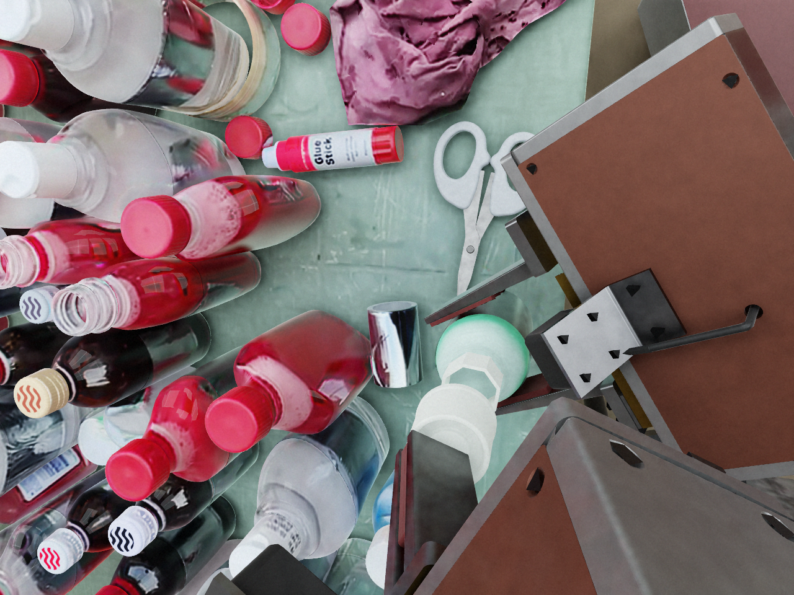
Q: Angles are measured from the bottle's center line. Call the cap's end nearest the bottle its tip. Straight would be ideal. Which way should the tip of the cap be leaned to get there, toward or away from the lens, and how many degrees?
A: Away from the lens, 2.8°

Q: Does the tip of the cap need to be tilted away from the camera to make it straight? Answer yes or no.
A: yes

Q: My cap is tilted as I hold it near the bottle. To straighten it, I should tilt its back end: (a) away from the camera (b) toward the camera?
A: b

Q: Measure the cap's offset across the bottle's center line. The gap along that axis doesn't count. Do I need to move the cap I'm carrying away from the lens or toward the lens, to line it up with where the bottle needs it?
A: I need to move it toward the lens.

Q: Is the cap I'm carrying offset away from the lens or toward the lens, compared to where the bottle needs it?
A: It's offset away from the lens.

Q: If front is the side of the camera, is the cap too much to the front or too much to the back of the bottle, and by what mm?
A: Too much to the back, 5.1 mm.

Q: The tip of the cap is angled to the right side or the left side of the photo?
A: It is angled to the left side.

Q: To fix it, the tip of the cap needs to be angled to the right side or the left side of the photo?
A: It needs to be angled to the right side.

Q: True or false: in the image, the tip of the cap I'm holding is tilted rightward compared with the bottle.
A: False

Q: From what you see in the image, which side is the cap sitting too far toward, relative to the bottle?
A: The left
